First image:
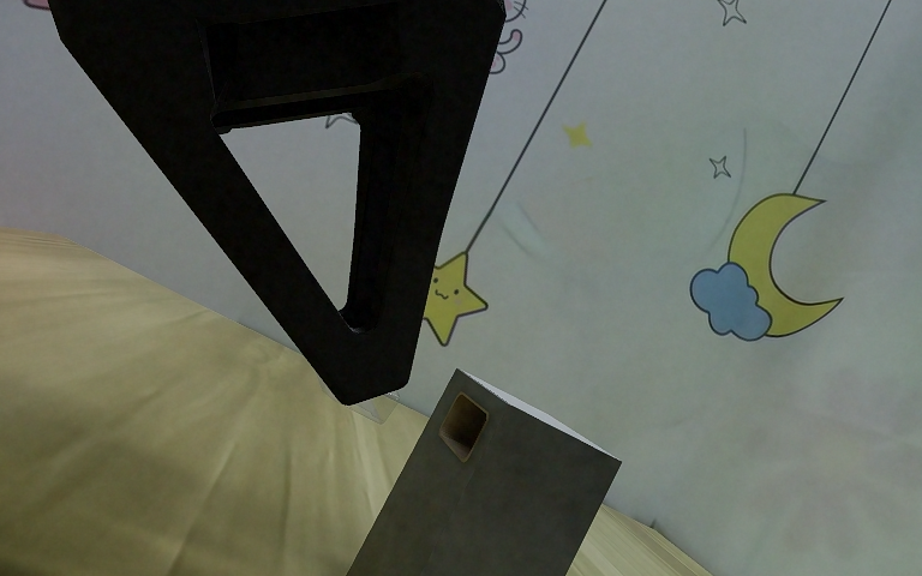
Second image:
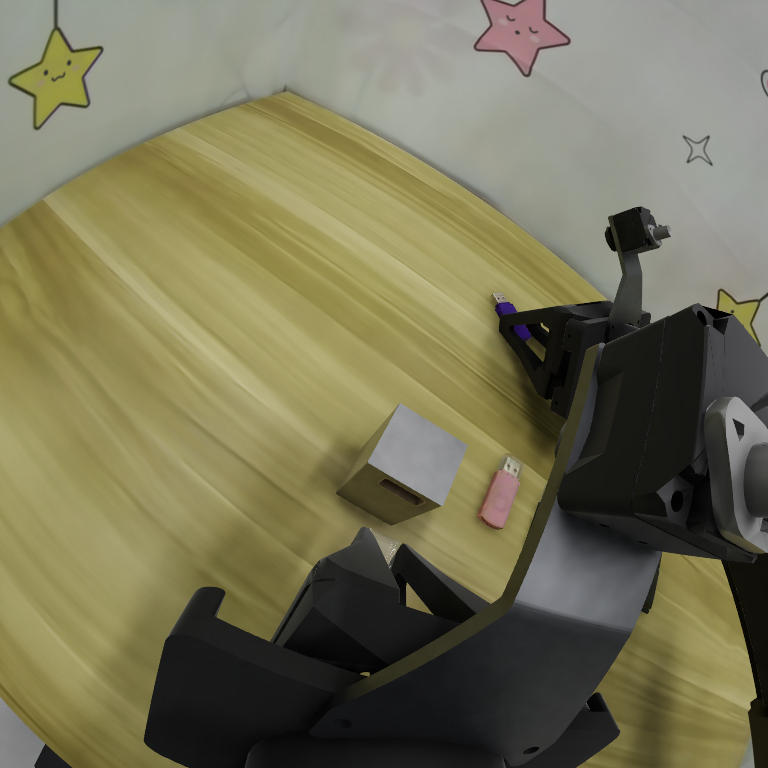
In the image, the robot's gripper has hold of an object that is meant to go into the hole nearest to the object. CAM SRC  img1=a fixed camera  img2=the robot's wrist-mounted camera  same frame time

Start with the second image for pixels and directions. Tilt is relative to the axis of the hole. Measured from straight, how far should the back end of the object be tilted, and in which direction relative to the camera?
1.7°, away from the camera

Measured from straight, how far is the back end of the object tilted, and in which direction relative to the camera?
1.7°, toward the camera

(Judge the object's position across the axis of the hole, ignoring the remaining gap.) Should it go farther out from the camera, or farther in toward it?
Farther in toward the camera, 2.0 mm.

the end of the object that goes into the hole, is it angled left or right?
left

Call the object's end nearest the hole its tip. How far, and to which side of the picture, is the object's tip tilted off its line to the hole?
7.5° to the left

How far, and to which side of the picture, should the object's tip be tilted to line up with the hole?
7.5° to the right

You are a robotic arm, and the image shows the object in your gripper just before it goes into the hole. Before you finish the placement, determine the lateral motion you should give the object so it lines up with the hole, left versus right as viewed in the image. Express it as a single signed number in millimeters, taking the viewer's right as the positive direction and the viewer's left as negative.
-0.7 mm

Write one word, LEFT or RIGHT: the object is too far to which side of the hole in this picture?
RIGHT

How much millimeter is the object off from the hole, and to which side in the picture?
0.7 mm to the right
